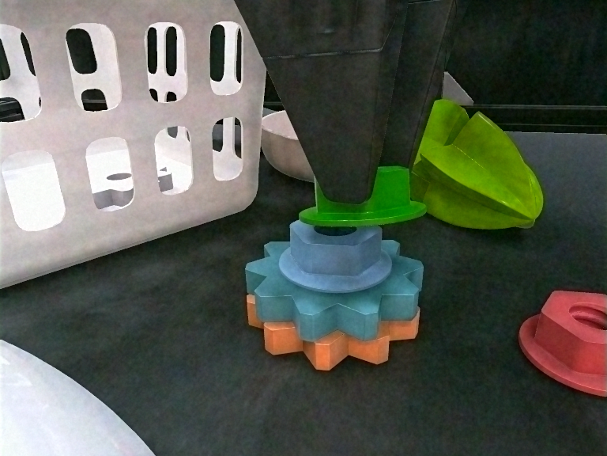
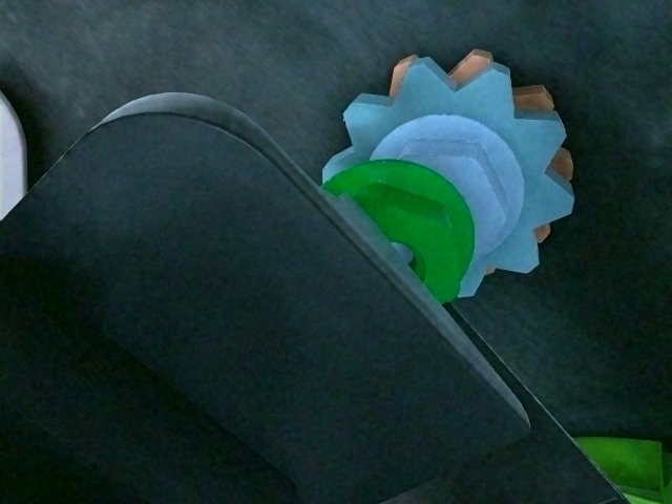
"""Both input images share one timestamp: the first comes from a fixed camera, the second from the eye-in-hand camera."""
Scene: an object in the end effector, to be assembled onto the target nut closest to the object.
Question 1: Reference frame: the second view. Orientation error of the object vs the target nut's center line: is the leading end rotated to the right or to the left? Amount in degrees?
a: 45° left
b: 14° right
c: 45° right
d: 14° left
d
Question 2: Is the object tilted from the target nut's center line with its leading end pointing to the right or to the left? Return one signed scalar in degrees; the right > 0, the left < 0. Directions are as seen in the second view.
-14
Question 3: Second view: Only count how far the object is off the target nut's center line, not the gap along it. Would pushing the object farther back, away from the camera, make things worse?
Yes
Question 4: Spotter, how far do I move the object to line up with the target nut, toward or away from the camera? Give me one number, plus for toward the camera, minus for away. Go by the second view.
+6.0 mm
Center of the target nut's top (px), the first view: (335, 226)
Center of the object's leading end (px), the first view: (361, 215)
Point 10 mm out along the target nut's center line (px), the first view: (335, 194)
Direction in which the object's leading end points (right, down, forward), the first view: [0.08, 0.98, 0.18]
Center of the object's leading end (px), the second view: (385, 241)
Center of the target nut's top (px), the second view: (434, 214)
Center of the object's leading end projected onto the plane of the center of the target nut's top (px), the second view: (390, 228)
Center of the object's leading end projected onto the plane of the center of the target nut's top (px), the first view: (361, 236)
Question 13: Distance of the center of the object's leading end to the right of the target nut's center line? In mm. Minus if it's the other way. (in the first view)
7.3
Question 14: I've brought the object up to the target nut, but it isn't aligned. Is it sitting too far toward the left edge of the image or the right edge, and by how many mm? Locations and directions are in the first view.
The right edge, 7.3 mm
